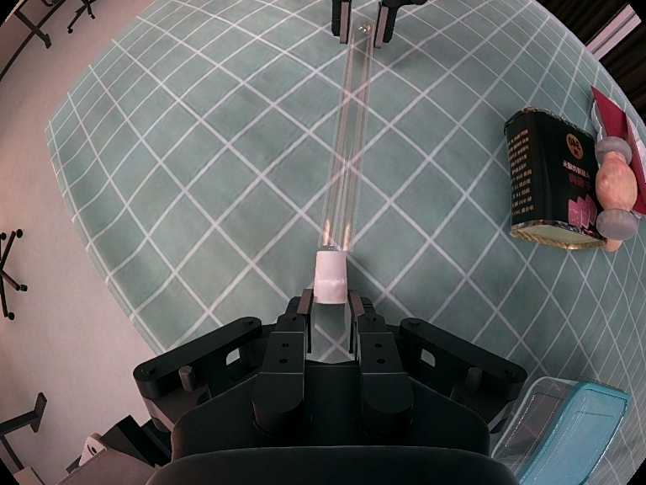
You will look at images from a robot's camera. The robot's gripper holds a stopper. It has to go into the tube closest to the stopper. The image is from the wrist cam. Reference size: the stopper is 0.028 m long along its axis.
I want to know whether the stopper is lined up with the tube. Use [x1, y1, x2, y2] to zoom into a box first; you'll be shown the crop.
[280, 220, 380, 320]
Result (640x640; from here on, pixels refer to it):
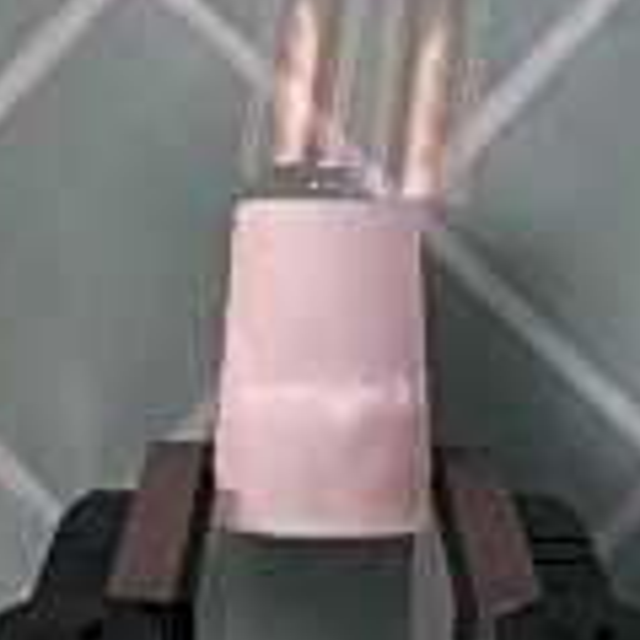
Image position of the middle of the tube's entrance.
(351, 186)
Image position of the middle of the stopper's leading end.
(327, 203)
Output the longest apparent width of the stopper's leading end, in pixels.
182
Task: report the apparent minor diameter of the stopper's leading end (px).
10
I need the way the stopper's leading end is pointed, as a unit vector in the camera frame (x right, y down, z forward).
[0.02, -1.00, 0.09]
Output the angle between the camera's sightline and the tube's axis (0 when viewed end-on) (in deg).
85
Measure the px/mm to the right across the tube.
11.4
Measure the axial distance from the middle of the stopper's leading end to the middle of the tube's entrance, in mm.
1.8
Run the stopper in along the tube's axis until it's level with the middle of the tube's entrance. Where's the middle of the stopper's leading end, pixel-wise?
(330, 183)
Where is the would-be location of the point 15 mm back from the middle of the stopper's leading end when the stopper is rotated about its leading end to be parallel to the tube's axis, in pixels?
(303, 373)
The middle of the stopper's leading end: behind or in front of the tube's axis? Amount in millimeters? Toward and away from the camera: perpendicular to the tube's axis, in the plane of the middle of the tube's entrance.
Unclear from this view: somewhere between 13.0 mm in front and 10.0 mm behind. I'd look again from closer, or from another side.
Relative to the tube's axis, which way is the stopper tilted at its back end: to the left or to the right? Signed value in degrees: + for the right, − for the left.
7
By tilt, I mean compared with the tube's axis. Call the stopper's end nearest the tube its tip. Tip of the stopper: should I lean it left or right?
Right.
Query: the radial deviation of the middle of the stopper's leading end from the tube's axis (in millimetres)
1.9
